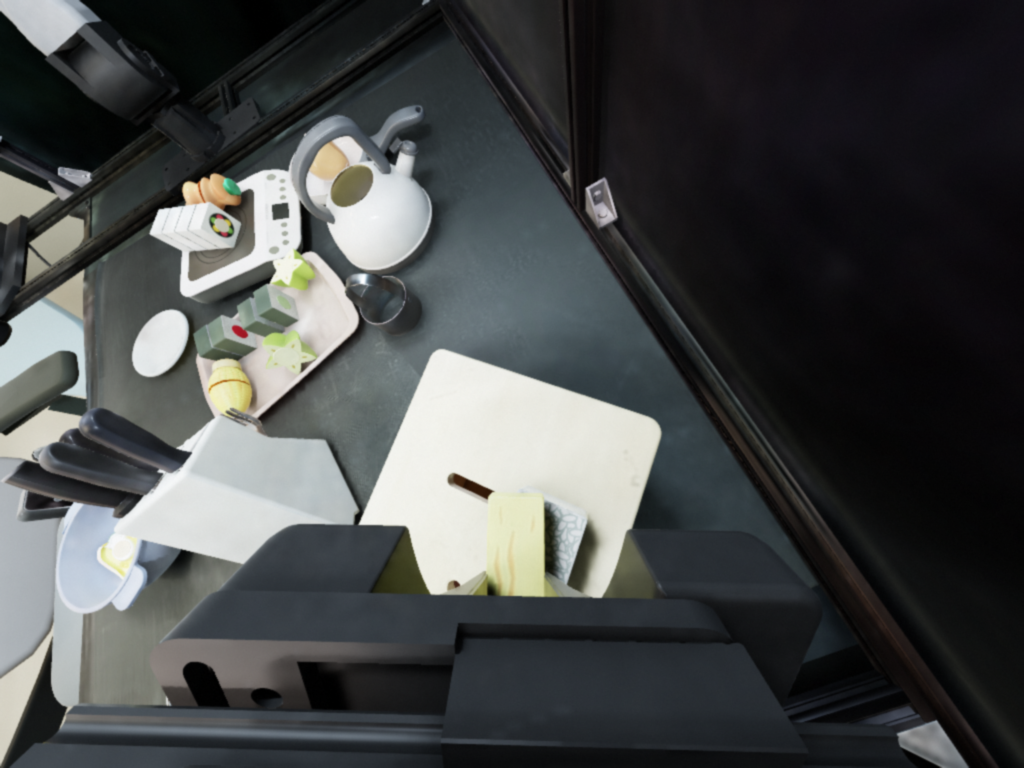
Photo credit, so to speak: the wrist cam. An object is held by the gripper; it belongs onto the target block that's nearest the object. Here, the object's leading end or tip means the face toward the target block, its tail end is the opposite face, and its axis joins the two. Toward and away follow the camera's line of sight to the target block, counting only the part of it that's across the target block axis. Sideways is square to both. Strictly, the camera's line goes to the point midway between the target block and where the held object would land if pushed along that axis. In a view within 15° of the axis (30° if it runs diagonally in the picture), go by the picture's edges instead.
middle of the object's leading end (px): (516, 579)
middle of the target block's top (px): (526, 575)
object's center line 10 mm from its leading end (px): (515, 589)
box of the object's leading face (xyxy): [486, 491, 544, 678]
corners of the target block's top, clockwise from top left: (518, 489), (586, 520), (536, 673), (467, 630)
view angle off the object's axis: 21°
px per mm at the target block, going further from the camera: 2.2
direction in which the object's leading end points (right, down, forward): [0.06, 0.20, 0.98]
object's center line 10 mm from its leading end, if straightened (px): (511, 588)
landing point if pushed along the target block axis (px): (519, 574)
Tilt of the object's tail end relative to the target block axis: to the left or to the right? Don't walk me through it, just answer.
right
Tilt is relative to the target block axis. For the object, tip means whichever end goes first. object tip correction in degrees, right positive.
10
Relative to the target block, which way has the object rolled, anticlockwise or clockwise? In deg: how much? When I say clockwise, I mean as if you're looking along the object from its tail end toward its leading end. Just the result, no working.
anticlockwise, 20°
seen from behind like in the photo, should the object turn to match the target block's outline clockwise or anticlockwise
clockwise
